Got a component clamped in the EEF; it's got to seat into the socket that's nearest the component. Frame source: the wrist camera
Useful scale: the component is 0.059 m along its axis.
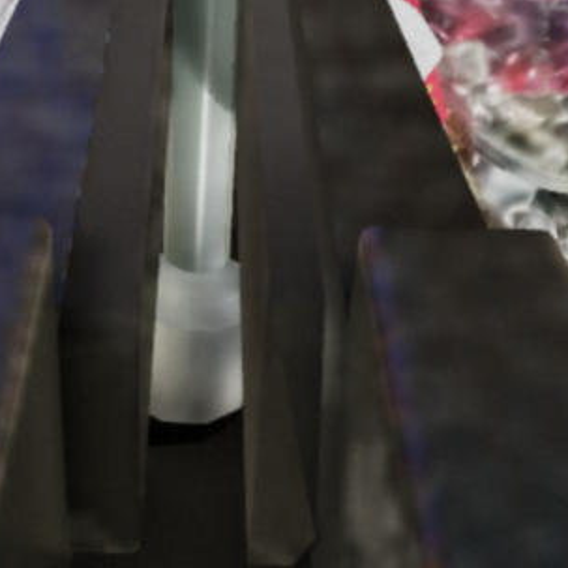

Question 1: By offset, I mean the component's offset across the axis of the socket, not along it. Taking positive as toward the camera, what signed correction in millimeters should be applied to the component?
-7.0 mm
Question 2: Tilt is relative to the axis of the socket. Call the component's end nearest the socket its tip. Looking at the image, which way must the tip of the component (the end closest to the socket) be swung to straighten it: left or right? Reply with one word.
right
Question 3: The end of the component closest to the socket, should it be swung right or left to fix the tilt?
It should be swung right.
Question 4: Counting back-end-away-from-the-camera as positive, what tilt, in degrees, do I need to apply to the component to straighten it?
-4 degrees
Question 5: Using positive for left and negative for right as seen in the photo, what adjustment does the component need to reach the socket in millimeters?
+0.7 mm
